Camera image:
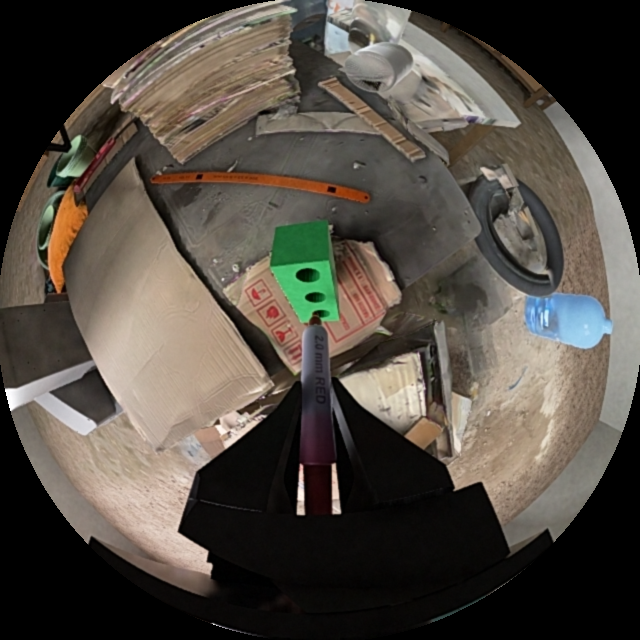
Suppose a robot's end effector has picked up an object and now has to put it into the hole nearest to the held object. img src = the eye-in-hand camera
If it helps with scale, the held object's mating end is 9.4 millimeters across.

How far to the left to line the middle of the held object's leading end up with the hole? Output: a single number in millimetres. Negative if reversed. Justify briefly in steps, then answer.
Leading end at (315, 311), hole at (315, 297)
Gap along the axis ≈ 10.0 mm
Pushed straight in, it lands at (315, 298)
Its miss has a component of 0.5 px to the left
Scale that way ≈ 1.42 px/mm
Offset = 0.5 / 1.42 = 0.4 mm
Answer: -0.4

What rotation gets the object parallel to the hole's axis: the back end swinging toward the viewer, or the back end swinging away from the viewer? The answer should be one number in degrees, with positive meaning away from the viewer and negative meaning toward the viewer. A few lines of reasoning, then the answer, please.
If it were straight, the object would be seen about 64° from end-on
It's seen about 47° from end-on
Its back end leans 64 - 47 = 17° toward the viewer, so its leading end points away from the viewer
Answer: +17

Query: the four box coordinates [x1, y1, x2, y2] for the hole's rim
[304, 292, 326, 302]

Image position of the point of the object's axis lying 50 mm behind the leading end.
(315, 378)

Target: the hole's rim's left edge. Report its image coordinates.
(304, 297)

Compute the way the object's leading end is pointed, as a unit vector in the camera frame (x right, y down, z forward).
[-0.02, -0.76, 0.65]

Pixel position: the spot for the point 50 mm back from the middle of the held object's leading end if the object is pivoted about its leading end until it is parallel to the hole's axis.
(315, 385)

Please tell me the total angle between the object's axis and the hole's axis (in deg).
17°
